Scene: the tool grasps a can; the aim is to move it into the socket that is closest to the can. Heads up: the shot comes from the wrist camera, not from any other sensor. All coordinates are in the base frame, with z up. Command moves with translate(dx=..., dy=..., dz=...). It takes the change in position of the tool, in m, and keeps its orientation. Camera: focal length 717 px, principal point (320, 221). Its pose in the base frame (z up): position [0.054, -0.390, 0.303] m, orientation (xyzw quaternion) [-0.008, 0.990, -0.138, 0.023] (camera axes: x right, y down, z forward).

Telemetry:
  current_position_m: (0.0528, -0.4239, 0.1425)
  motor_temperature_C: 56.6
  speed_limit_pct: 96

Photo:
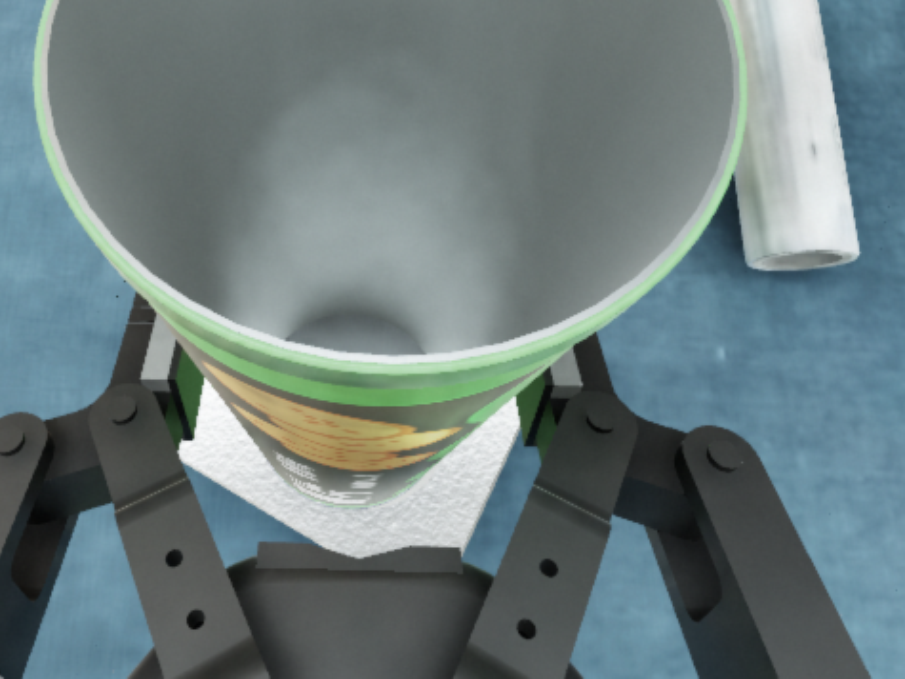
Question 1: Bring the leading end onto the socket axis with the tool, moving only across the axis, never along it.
translate(dx=-0.0036, dy=0.0001, dz=0.0000)
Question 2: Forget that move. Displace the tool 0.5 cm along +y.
translate(dx=0.0000, dy=0.0050, dz=0.0000)
